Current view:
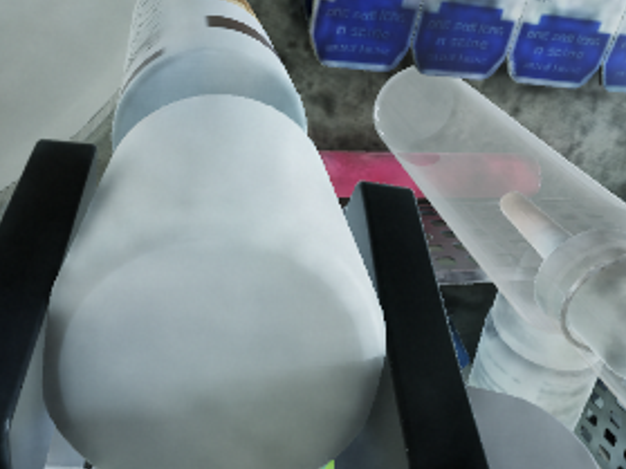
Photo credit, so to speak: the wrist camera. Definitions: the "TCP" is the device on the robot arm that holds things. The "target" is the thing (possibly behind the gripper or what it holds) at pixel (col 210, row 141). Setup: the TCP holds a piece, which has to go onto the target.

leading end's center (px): [215, 201]
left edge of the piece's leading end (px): [103, 215]
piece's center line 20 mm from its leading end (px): [214, 268]
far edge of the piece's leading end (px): [228, 299]
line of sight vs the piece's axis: 24°
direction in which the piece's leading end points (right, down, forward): [-0.02, -0.31, 0.95]
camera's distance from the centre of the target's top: 11.2 cm
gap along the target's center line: 17 mm
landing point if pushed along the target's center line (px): [208, 152]
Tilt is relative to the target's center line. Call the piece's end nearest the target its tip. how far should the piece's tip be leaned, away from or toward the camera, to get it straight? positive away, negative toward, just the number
-7°
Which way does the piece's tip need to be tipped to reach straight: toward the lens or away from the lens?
Toward the lens, by 7°.
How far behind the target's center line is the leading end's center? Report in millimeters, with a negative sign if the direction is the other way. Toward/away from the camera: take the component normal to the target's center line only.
2
